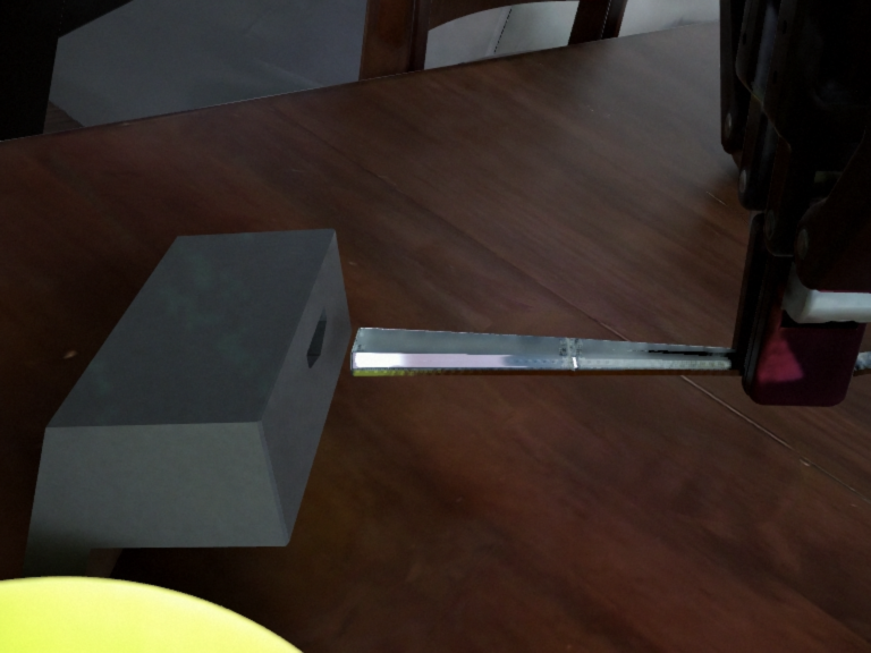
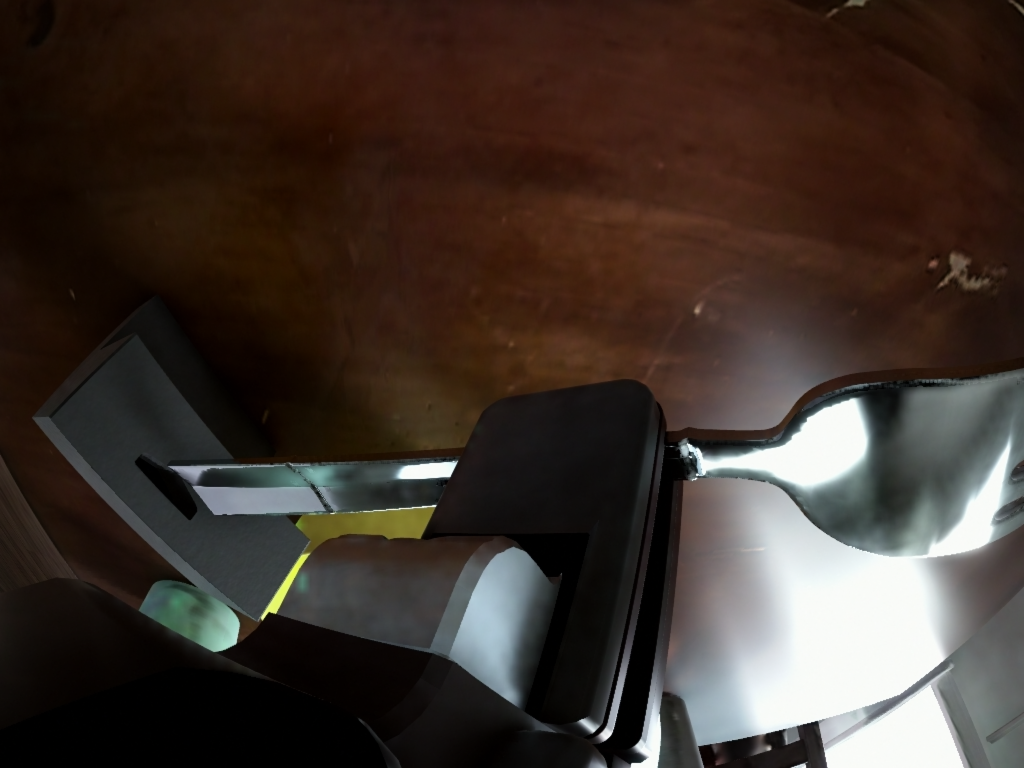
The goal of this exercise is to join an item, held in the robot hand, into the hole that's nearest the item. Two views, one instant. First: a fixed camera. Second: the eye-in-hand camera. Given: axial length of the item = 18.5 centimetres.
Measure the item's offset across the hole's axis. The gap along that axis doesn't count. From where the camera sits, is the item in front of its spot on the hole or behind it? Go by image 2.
behind

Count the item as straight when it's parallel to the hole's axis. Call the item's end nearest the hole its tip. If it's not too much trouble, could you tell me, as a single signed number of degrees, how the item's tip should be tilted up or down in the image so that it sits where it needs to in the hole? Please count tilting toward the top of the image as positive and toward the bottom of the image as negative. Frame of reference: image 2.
+6°

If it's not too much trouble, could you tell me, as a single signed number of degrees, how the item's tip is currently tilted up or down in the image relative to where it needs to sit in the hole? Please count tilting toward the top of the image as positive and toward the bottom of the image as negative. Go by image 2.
-6°
